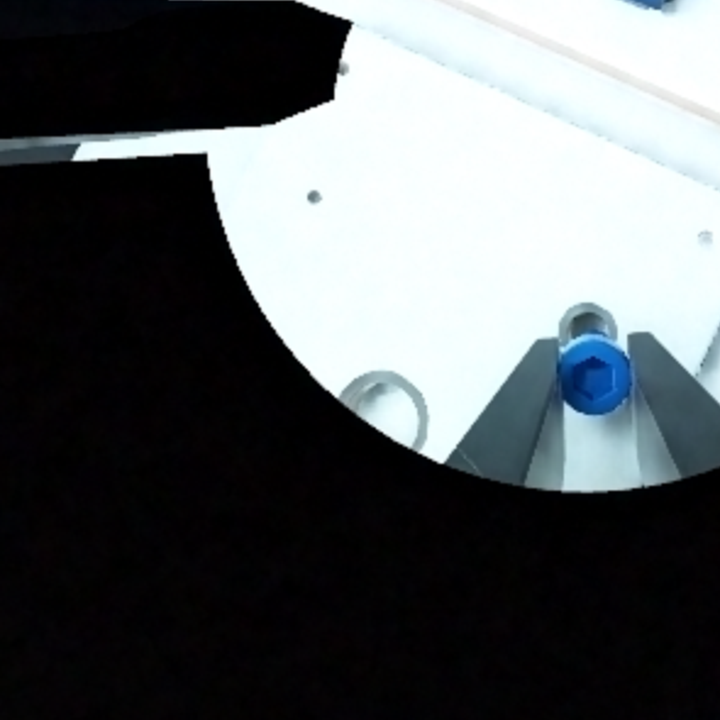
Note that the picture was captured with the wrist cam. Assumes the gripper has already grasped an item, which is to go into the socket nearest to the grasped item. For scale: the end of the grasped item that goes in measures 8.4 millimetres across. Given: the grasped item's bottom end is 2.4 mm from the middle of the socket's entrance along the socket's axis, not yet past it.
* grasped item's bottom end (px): (594, 349)
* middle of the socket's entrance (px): (587, 332)
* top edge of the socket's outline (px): (587, 311)
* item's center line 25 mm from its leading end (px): (593, 371)
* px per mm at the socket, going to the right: 4.7
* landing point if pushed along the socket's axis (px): (595, 349)
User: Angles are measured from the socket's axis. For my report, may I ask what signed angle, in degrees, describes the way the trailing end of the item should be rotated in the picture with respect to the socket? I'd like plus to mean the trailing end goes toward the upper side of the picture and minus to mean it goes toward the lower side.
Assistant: +7°
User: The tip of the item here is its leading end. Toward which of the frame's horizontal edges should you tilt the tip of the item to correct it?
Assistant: Toward the bottom edge
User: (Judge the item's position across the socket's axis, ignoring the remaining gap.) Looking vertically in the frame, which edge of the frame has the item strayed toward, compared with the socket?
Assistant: The bottom edge
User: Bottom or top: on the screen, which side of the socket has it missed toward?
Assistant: bottom
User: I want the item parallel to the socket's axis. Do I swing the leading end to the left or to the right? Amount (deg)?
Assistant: right, 3°
